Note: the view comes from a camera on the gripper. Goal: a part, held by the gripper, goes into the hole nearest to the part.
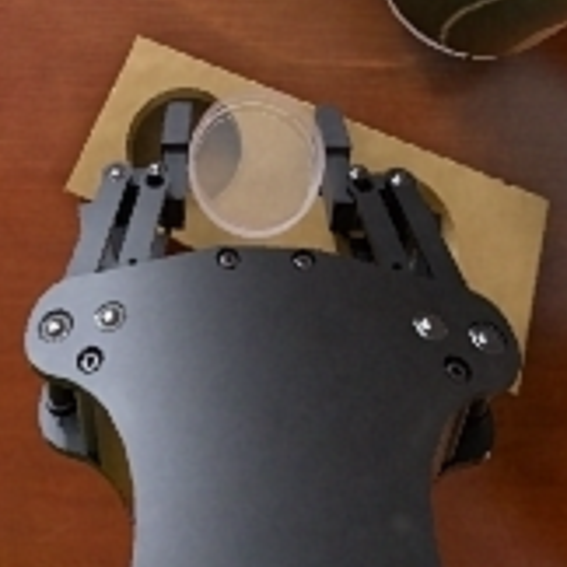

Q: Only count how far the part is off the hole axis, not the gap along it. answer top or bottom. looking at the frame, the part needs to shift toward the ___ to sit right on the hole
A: top
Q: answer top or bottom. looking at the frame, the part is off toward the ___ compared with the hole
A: bottom
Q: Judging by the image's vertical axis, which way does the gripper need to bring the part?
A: Up
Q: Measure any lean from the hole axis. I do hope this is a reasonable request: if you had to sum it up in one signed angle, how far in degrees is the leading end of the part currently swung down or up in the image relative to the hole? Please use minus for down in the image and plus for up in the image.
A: -5°
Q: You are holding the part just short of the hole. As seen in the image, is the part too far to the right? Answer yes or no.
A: Yes
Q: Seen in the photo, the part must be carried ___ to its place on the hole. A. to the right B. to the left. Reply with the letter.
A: B
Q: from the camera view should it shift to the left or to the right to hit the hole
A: to the left
